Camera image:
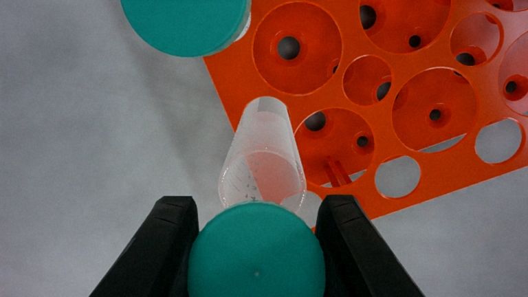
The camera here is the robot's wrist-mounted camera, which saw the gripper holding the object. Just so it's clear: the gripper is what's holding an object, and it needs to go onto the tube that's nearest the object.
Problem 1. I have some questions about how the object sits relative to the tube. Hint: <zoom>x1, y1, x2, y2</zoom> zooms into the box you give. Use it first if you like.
<zoom>150, 77, 370, 297</zoom>
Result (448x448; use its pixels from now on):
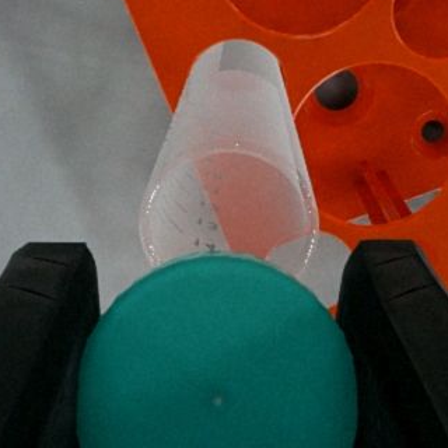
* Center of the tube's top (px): (228, 227)
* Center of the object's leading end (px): (217, 376)
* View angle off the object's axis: 9.8°
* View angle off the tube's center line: 21.8°
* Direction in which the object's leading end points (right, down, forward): [-0.01, 0.12, 0.99]
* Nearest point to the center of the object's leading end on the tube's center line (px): (227, 262)
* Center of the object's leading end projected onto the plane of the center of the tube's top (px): (219, 331)
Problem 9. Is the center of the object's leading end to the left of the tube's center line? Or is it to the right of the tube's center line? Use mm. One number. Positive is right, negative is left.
-0.4
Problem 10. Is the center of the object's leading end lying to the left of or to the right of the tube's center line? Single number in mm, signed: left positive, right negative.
0.4
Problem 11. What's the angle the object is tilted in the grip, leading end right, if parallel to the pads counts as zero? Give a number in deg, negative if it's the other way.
0.6
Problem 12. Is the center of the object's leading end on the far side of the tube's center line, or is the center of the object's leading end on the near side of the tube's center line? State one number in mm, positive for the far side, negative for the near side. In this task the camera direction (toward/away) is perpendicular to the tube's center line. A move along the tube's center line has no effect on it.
10.6
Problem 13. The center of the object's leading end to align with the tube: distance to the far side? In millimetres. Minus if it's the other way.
-10.6
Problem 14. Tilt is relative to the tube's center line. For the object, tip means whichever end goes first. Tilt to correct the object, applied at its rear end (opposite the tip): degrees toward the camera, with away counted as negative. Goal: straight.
-22.6°
